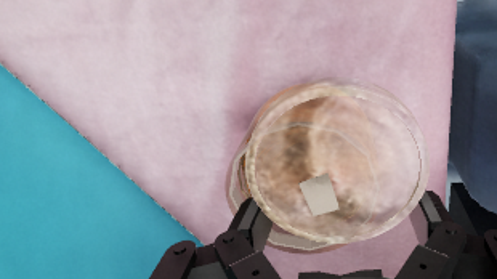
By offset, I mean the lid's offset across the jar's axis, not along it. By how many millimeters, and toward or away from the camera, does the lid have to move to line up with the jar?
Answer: 23.5 mm away from the camera.

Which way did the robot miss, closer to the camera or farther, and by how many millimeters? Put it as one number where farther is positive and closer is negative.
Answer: -23.5 mm

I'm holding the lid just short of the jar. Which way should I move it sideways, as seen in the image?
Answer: Left.

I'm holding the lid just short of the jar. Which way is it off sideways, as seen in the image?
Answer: Right.
